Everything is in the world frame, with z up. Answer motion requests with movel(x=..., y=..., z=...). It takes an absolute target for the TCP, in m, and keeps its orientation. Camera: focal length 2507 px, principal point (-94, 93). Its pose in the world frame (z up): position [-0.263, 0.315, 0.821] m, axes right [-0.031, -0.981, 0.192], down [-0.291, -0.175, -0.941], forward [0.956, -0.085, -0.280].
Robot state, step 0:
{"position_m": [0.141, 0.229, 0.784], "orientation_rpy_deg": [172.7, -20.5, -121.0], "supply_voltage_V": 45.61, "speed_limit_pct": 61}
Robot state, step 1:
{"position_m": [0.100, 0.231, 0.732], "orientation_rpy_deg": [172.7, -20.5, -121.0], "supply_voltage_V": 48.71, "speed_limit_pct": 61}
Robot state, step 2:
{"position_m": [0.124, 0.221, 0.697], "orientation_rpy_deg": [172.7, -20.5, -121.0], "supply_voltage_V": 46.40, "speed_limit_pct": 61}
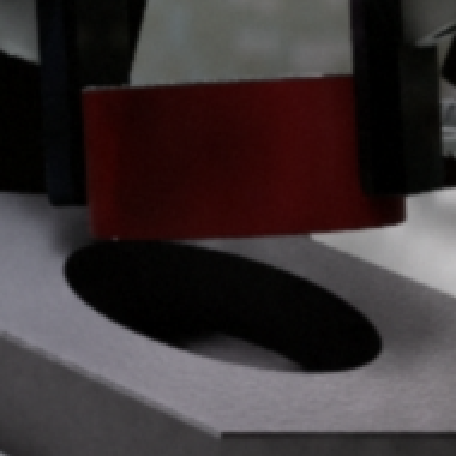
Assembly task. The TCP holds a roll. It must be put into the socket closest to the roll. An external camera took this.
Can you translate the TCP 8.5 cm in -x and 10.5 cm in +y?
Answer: movel(x=0.039, y=0.326, z=0.697)

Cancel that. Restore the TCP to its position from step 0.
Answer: movel(x=0.141, y=0.229, z=0.784)

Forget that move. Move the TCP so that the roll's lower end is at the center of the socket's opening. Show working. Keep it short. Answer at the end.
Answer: Now at [0.124, 0.221, 0.697]
Move by [0.000, 0.001, -0.013]
x: 0.124 + 0.000 = 0.124
y: 0.221 + 0.001 = 0.222
z: 0.697 - 0.013 = 0.684
Answer: movel(x=0.124, y=0.222, z=0.684)
